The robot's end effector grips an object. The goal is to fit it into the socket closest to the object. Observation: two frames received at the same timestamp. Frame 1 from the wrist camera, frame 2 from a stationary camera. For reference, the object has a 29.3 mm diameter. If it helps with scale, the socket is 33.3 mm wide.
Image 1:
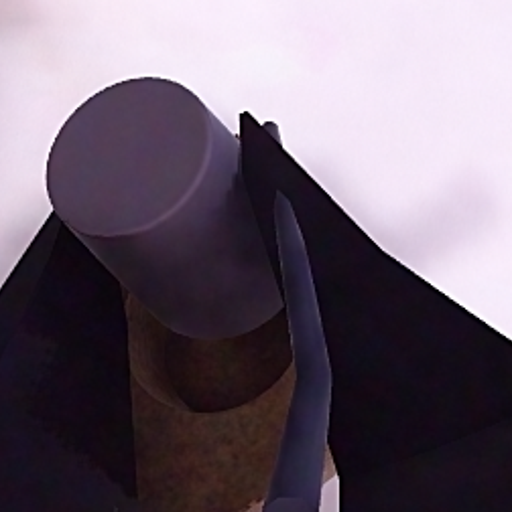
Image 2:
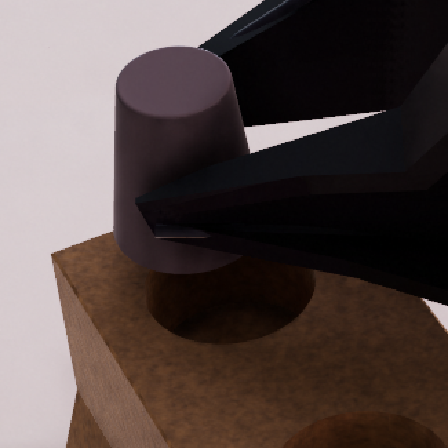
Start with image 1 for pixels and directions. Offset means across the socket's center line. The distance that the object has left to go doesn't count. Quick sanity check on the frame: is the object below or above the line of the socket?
Above
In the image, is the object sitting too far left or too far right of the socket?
Right
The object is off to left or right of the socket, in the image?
Right
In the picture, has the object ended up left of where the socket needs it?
No
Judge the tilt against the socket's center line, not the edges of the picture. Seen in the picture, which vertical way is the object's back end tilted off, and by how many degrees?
Down, 2°
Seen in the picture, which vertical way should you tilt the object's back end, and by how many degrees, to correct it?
Up, 2°
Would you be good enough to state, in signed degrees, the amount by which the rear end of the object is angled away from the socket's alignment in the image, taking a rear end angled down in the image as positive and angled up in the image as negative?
+2°
